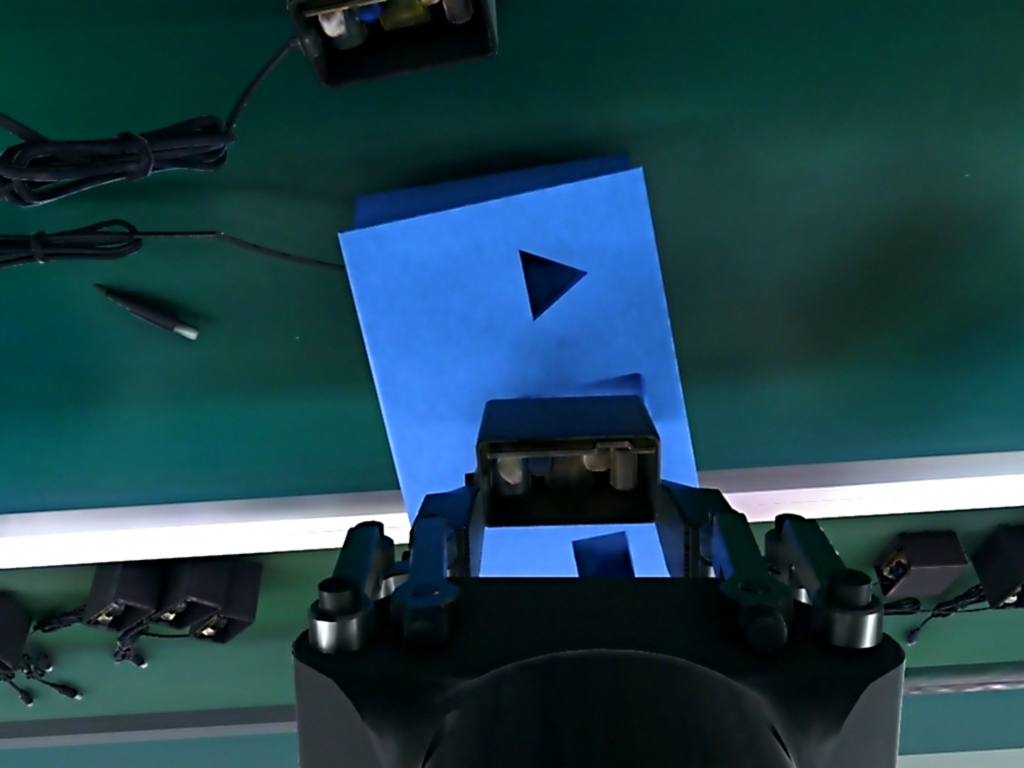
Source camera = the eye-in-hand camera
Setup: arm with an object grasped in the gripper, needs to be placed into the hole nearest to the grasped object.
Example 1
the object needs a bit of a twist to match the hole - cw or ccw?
ccw

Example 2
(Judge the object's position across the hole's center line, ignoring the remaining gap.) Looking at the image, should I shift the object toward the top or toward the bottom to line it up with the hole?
Shift it toward the bottom of the image.

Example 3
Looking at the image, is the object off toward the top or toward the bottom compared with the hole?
It's off toward the top of the image.

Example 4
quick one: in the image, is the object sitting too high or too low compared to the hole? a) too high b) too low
a

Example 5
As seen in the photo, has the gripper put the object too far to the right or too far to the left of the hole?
It has put it too far to the left.

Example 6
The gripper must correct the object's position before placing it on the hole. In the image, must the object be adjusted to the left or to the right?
To the right

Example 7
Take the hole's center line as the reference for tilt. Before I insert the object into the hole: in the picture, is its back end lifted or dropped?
Dropped

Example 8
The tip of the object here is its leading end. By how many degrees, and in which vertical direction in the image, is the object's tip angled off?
3.7° up
